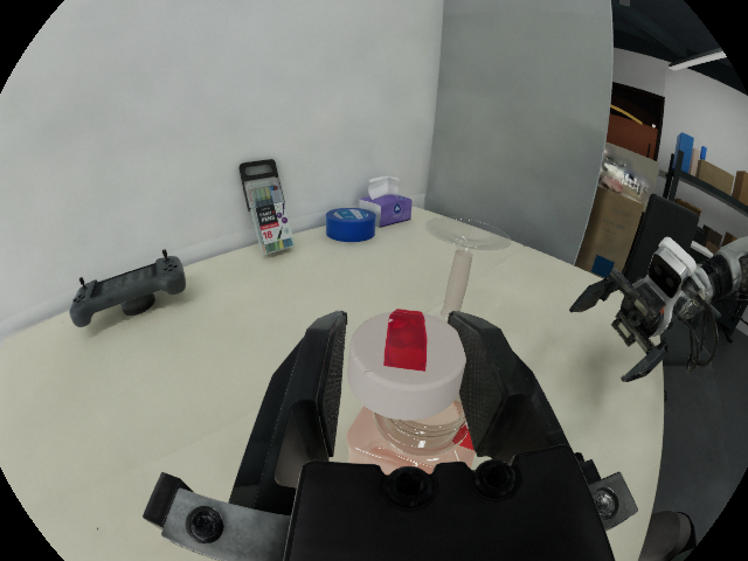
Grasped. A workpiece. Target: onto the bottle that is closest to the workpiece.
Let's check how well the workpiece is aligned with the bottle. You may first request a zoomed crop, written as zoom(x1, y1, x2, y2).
zoom(300, 280, 550, 530)
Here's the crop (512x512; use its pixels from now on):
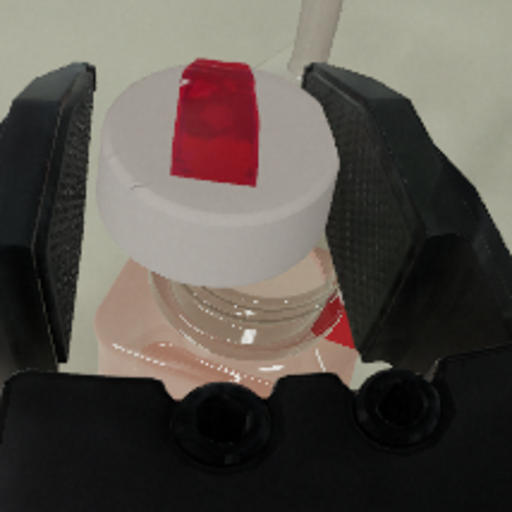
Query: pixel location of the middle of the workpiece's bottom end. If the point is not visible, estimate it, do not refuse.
[214, 191]
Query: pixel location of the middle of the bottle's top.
[266, 222]
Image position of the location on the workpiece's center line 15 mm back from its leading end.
[223, 125]
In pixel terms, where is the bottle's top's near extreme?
[249, 301]
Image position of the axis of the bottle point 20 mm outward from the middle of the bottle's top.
[289, 143]
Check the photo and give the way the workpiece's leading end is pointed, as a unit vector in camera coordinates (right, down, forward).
[-0.03, 0.88, 0.48]
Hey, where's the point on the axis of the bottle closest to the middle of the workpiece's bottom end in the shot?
[274, 194]
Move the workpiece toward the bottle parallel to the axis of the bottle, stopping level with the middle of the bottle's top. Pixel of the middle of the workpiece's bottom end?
[209, 219]
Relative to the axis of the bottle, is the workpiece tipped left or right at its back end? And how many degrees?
left, 2°
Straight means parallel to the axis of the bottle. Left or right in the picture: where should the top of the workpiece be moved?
Right
